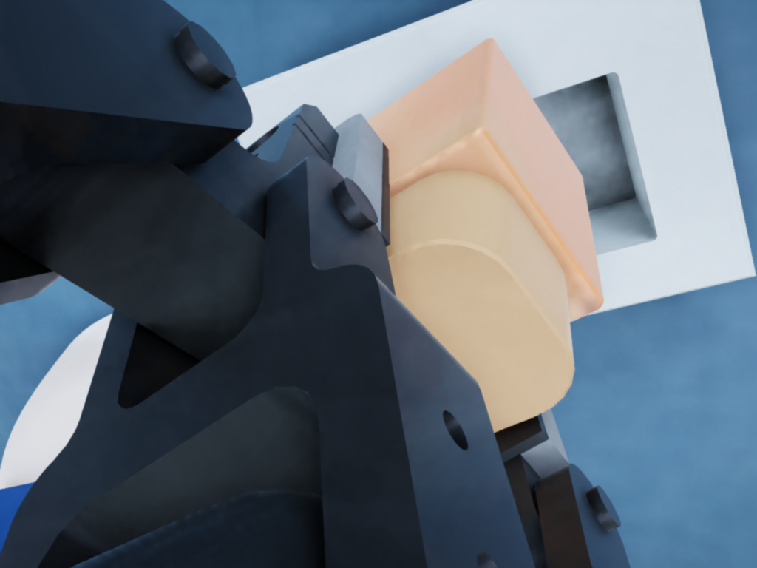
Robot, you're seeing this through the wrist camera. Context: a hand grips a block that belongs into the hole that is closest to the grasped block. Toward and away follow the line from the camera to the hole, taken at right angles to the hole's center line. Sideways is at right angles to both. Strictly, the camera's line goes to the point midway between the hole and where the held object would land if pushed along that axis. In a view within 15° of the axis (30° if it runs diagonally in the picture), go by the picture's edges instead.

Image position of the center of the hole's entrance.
[477, 204]

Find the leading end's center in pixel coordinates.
[395, 198]

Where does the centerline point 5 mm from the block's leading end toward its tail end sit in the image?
[392, 210]

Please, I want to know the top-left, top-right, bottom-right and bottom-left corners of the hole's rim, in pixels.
[308, 172], [617, 70], [658, 239], [362, 315]

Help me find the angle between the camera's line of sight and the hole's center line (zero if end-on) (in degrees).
16°

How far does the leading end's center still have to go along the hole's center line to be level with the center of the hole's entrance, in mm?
20 mm

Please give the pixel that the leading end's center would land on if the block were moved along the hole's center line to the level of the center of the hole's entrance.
[411, 175]

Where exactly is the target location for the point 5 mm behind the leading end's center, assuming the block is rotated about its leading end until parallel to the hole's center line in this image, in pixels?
[391, 205]

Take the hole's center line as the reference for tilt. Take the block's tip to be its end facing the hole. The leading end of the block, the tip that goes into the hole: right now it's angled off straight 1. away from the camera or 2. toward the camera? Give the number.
2

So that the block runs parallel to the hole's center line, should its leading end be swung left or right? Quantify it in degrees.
right, 7°

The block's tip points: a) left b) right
a

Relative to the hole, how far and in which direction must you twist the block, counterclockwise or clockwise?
Twist it 15° clockwise.

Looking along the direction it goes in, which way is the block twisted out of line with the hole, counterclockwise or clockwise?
It's twisted 15° counterclockwise out of line.
